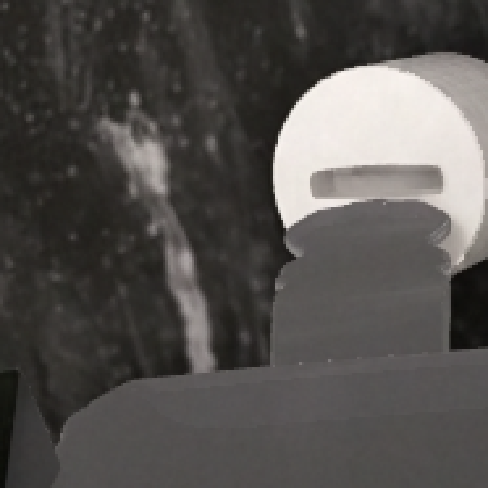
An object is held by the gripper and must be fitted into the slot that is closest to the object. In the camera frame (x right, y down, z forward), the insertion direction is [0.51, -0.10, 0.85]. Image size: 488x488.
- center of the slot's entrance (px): x=375, y=181
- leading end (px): x=368, y=207
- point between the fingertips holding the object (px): x=332, y=365
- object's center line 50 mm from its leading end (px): x=363, y=266
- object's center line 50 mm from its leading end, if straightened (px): x=234, y=254
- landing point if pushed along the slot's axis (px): x=373, y=205
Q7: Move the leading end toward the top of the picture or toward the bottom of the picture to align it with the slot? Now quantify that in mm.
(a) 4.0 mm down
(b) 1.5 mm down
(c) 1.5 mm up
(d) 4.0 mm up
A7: d
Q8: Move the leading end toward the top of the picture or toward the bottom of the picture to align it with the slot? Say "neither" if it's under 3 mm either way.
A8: up
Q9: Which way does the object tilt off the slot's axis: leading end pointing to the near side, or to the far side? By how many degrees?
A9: far side, 22°
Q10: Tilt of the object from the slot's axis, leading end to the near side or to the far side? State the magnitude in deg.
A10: far side, 22°
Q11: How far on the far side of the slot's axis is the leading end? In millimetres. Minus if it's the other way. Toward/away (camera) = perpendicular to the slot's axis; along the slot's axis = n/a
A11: 1.8
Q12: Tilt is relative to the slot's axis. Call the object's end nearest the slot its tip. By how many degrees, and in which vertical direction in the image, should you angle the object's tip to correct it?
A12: 9° down
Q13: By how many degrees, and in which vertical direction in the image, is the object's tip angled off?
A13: 9° up
